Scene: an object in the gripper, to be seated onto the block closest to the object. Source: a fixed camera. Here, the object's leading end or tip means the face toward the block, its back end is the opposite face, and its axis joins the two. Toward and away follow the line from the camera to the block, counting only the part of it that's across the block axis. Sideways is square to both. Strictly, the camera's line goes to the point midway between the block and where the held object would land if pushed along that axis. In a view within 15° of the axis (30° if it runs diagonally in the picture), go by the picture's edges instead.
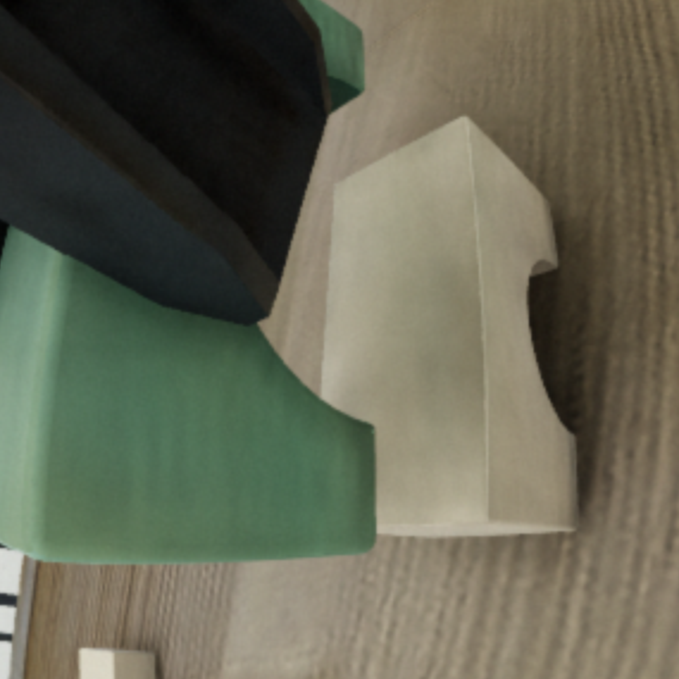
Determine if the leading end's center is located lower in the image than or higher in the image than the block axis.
lower
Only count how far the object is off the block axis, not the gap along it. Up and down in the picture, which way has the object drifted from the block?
Down
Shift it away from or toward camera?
Away
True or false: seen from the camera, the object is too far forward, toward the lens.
True
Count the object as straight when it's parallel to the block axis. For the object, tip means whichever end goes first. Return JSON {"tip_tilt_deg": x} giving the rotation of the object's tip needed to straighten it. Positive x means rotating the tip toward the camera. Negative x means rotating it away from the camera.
{"tip_tilt_deg": 2}
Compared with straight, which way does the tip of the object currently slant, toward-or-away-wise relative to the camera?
Away from the camera
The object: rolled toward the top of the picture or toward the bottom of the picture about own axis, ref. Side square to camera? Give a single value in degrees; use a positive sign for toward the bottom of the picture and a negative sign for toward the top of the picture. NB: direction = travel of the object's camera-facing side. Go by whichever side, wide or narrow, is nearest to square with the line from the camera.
-30
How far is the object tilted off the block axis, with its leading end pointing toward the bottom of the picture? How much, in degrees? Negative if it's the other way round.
-4
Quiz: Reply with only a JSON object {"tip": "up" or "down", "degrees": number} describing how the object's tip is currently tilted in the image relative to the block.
{"tip": "up", "degrees": 4}
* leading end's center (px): (278, 276)
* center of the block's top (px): (393, 309)
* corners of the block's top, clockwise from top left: (332, 182), (466, 110), (488, 525), (308, 529)
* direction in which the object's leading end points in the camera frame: [0.72, 0.20, 0.67]
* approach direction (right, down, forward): [0.71, 0.28, 0.65]
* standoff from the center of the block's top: 21.8 mm
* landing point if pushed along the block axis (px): (397, 335)
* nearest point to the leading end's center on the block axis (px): (277, 248)
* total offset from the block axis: 4.3 mm
